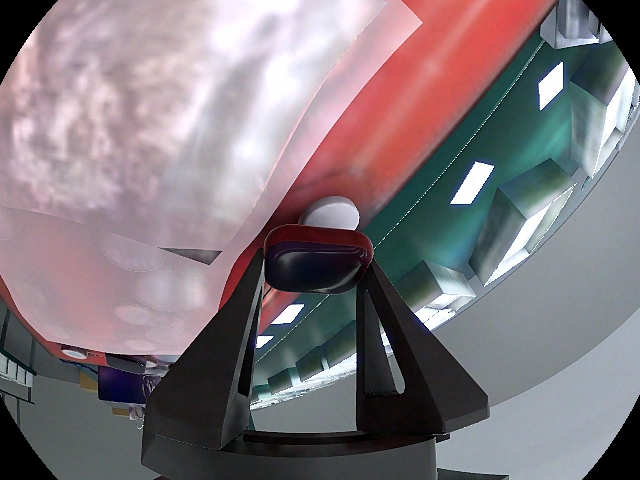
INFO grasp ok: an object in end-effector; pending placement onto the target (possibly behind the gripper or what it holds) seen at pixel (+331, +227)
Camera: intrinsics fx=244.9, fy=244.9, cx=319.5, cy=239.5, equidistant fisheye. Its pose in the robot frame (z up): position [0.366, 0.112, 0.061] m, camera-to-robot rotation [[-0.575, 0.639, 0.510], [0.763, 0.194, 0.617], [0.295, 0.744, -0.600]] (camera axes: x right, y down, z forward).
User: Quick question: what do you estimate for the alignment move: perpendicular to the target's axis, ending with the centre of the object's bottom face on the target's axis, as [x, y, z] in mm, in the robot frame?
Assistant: [-7.0, 8.8, 0.0]
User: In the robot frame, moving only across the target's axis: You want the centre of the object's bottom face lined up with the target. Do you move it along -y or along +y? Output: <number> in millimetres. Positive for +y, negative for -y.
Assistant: 8.8
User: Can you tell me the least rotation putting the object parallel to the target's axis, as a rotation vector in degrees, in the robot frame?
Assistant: [-13, -8, 0]
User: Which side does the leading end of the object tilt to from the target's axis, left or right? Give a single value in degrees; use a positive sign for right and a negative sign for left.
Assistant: 14
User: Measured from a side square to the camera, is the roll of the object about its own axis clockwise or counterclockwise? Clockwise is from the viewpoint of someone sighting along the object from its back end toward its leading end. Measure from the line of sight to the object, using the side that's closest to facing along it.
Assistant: Clockwise
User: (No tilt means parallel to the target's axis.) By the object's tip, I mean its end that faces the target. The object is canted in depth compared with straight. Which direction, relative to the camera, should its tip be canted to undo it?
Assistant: Toward the camera
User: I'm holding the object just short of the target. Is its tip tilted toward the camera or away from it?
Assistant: Away from the camera.
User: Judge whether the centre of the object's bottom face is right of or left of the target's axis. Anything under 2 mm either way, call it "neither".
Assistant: Left
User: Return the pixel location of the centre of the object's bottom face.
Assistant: (315, 252)
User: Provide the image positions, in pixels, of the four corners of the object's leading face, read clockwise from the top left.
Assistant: (270, 219), (371, 229), (347, 276), (269, 270)
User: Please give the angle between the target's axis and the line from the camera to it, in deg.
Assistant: 51°
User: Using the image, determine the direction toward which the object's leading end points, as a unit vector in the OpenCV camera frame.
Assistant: [-0.04, -0.77, 0.64]
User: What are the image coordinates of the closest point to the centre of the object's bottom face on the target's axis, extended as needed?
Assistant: (339, 245)
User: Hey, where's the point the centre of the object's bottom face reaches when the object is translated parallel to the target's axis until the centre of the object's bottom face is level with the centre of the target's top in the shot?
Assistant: (308, 233)
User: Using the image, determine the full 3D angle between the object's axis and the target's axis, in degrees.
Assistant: 15°
